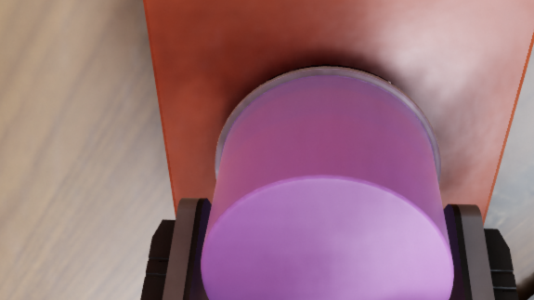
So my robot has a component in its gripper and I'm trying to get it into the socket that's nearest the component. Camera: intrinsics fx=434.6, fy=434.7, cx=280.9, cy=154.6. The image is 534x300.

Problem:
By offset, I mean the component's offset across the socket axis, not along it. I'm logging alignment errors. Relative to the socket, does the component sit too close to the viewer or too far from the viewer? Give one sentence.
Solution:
It sits too close to the viewer.

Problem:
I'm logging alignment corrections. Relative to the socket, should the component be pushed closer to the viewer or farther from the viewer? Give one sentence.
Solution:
It should be pushed farther from the viewer.

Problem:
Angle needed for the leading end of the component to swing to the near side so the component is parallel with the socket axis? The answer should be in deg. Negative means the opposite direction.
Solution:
1
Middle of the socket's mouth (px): (324, 167)
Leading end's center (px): (325, 172)
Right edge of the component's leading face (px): (438, 174)
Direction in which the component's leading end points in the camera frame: [0.10, -0.47, 0.88]
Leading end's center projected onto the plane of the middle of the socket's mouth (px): (325, 157)
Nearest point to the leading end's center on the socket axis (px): (324, 183)
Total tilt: 1°
